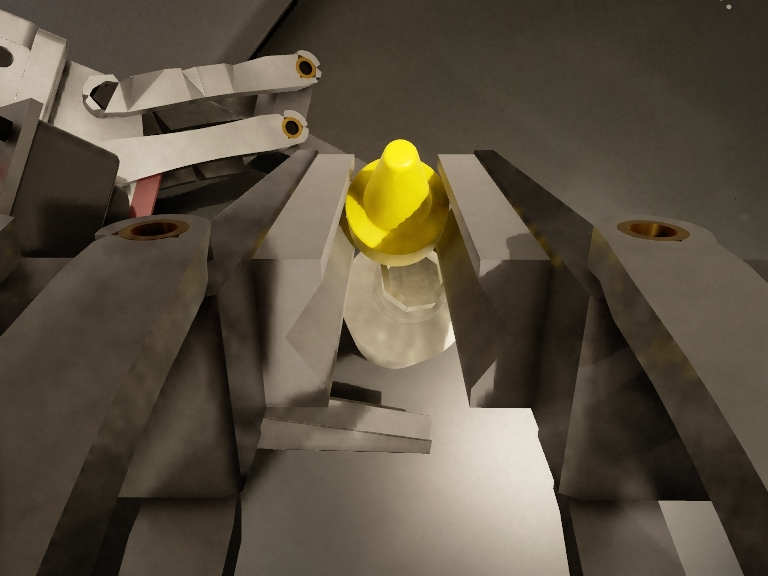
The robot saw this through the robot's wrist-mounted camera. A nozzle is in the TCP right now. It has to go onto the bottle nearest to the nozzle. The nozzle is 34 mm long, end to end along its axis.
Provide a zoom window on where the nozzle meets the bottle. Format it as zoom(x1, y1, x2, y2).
zoom(310, 80, 560, 330)
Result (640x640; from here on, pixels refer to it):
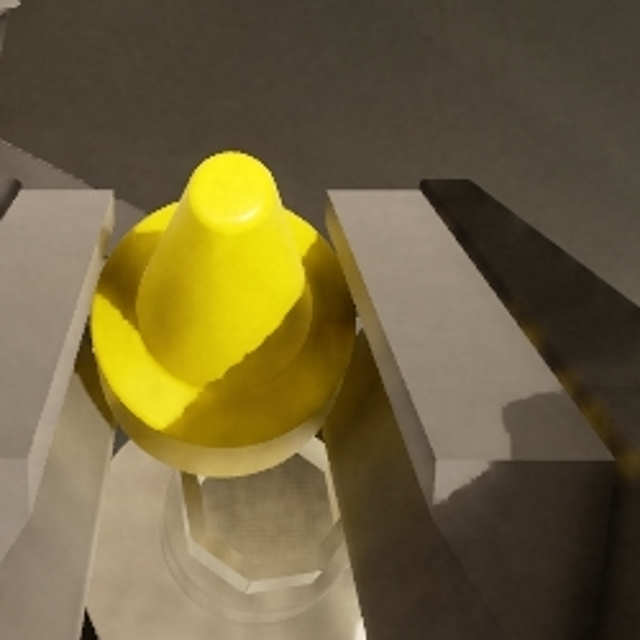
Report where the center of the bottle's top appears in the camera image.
[271, 490]
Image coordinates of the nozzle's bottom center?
[220, 361]
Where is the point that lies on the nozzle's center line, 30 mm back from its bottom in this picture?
[230, 215]
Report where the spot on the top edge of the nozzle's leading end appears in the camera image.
[220, 247]
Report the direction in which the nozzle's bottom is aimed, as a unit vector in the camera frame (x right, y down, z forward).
[0.00, 0.19, 0.98]
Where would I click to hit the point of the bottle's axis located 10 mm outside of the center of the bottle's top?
[281, 465]
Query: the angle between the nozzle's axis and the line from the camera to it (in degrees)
17.5 deg
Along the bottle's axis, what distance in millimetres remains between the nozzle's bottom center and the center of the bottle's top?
Hard to tell from nearly end-on: about 0 to 4 mm. A look from the side would settle it.
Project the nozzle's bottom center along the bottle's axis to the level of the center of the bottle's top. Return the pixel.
[219, 366]
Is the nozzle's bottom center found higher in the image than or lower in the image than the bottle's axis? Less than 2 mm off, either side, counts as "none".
higher
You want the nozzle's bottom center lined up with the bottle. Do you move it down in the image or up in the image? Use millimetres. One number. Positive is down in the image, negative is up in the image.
+10
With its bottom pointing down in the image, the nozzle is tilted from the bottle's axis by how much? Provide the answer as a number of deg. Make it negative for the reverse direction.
+1.9
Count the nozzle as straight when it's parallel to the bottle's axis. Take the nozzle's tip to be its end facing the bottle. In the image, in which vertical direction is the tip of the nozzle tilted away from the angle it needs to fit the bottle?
Down
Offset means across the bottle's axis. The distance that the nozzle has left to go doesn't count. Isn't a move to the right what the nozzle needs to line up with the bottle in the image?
Yes
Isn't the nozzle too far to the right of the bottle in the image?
No
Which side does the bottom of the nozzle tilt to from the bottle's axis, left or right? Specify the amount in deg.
right, 1.3 deg
